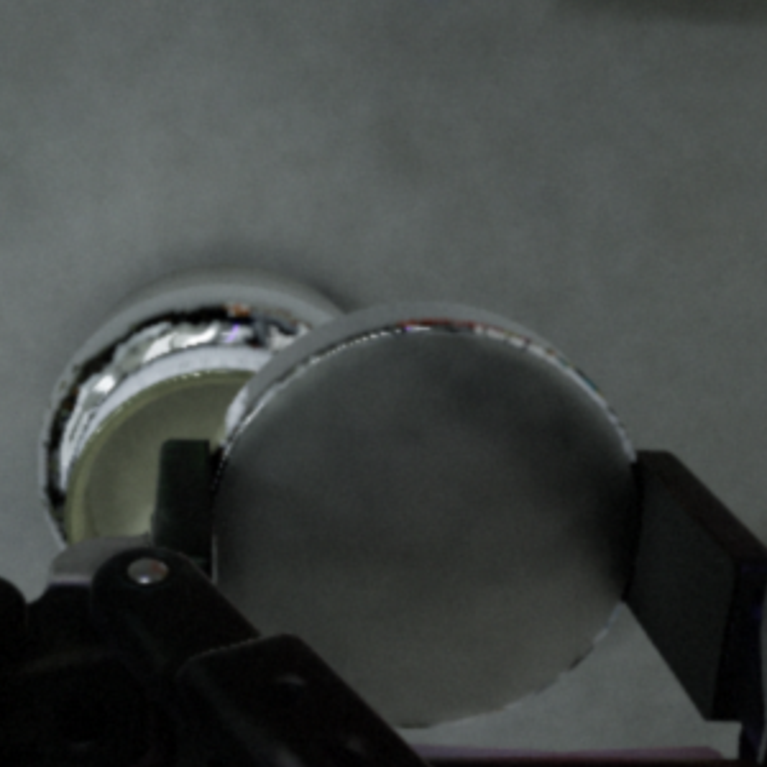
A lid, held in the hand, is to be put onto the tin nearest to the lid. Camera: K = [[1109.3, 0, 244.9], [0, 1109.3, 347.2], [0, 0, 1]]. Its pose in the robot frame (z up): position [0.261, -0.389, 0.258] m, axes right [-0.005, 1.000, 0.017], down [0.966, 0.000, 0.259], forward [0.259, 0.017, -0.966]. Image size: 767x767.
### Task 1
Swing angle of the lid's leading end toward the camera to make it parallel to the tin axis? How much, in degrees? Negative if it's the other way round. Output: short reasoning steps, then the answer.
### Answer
Leading end at [411, 503]
10 mm back along its center line: [422, 532]
If it were straight, that would be at [422, 530]
The difference has a component of 1.3 px away from the camera
At about 6.38 px/mm, that's 1.3 / 6.38 = 0.2 mm
Its rear end leans asin(0.2 / 10) = 1° that way, so its leading end points toward the camera
Final answer: -1
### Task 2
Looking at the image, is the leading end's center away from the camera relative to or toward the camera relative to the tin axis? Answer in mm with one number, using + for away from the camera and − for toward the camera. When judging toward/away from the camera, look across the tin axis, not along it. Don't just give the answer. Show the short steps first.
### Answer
Leading end at [411, 503], tin at [224, 523]
Gap along the axis ≈ 38.0 mm
Pushed straight on, it lands at [378, 422]
Its miss has a component of 73.2 px toward the camera
Scale that way ≈ 4.98 px/mm
Offset = 73.2 / 4.98 = 14.7 mm
Final answer: -14.7
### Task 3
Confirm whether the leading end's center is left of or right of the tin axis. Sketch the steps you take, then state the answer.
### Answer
Leading end at [411, 503], tin at [224, 523]
Gap along the axis ≈ 38.0 mm
Pushed straight on, it lands at [378, 422]
Its miss has a component of 169.4 px right
Scale that way ≈ 5.33 px/mm
Offset = 169.4 / 5.33 = 31.8 mm
Final answer: Right
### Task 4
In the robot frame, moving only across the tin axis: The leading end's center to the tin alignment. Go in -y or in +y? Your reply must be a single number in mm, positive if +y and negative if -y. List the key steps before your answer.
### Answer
Move right ≈ -31.8 mm, along [-0.18, 0.98, 0.00]
Move away from the camera ≈ 14.7 mm, along [0.98, 0.18, 0.00]
y: -31.8 × 0.98 + 14.7 × 0.18 = -28.5 mm
Final answer: -28.5
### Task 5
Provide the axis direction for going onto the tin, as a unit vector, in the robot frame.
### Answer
[0.00, 0.00, -1.00]
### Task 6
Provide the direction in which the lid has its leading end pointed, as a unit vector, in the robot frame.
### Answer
[-0.02, 0.00, -1.00]
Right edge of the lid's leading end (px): [619, 468]
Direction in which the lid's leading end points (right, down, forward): [-0.02, -0.28, 0.96]
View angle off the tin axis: 24°
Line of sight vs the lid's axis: 26°
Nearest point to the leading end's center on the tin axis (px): [223, 623]
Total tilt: 1°
